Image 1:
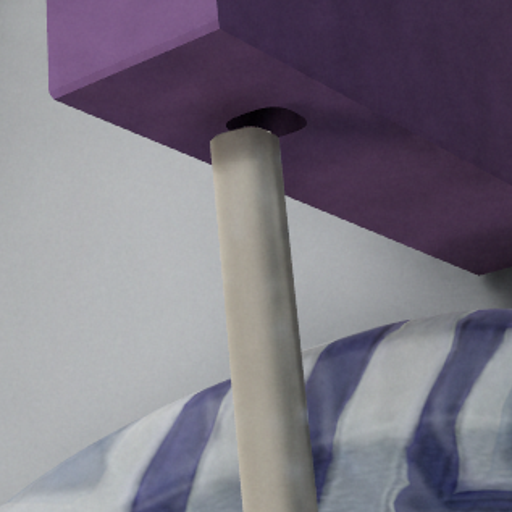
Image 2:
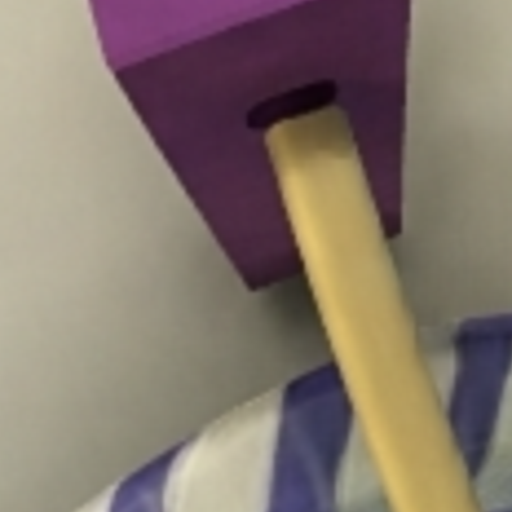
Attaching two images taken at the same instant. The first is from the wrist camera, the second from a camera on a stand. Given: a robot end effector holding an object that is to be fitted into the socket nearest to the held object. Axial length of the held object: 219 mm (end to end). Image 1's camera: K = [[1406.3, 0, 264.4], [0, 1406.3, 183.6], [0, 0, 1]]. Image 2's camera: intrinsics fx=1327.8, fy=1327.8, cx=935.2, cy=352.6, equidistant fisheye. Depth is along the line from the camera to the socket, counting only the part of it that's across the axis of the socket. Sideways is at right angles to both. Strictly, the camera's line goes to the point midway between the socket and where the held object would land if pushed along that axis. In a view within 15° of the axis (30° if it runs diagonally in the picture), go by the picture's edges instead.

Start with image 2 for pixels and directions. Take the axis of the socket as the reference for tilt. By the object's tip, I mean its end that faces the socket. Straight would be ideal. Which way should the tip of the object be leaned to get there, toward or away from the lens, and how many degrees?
Away from the lens, 4°

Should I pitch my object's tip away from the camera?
Yes.

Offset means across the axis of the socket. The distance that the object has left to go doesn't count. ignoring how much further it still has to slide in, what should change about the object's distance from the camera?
make it farther

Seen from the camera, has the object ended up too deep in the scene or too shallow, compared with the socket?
Too shallow

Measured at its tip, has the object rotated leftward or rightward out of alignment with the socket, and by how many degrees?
Rightward, 2°
